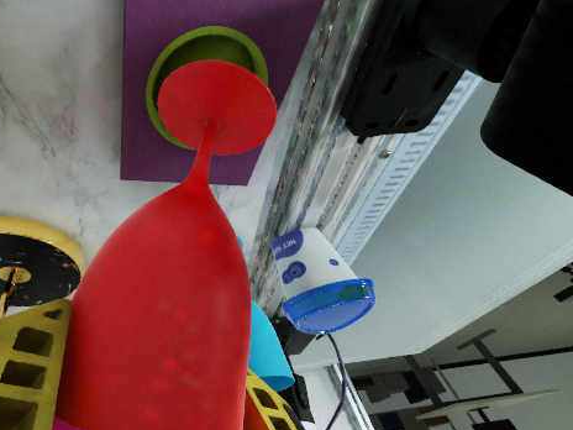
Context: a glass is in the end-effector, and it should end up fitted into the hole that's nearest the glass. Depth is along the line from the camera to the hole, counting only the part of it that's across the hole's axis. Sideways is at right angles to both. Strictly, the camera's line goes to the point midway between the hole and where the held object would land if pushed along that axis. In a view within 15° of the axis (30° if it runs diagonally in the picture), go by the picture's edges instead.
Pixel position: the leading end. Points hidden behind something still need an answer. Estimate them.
(214, 114)
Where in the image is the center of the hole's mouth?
(207, 97)
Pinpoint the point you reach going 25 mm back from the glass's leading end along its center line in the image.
(207, 144)
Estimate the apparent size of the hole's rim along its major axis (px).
117
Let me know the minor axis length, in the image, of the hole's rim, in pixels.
103
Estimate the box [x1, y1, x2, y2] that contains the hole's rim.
[152, 34, 261, 145]
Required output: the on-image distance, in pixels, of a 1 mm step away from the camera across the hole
1.3
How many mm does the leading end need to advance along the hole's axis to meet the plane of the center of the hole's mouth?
27.3 mm
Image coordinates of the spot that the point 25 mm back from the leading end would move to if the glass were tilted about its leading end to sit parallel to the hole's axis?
(223, 134)
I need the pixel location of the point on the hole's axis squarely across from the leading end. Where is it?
(215, 115)
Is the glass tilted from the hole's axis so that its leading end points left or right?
right
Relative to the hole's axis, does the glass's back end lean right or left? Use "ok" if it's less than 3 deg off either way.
left
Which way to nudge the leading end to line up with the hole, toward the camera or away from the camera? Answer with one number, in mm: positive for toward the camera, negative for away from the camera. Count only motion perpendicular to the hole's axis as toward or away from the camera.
-0.9
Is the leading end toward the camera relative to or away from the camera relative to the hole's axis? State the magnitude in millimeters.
0.9 mm toward
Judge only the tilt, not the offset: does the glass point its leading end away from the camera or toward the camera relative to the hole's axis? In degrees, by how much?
7 deg toward
